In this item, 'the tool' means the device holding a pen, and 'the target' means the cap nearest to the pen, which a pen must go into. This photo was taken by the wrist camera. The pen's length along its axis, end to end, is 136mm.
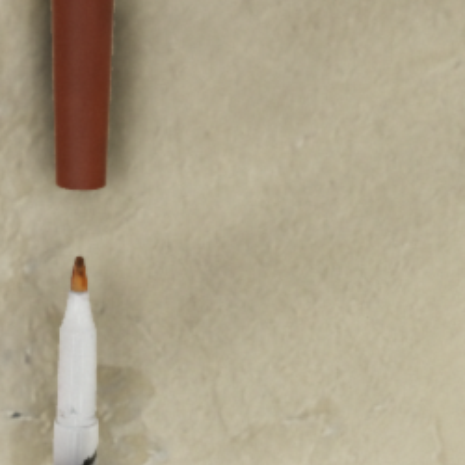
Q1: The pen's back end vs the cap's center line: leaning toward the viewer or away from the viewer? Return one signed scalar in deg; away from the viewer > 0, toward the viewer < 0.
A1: -14

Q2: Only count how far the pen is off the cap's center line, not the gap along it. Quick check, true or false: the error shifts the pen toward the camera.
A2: True

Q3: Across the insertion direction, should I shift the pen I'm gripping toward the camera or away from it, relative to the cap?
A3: I should shift it away from the camera.

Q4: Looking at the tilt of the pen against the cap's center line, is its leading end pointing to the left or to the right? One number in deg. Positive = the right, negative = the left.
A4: 1

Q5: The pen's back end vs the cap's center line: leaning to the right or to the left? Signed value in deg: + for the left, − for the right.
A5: 1

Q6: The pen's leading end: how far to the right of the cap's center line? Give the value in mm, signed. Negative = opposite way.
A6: -0.1
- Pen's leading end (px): (79, 256)
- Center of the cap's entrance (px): (80, 184)
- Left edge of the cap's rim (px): (58, 183)
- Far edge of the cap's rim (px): (80, 179)
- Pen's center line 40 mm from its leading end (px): (75, 435)
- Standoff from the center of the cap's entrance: 12.9 mm
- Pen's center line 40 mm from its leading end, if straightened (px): (77, 415)
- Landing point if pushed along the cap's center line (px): (80, 194)
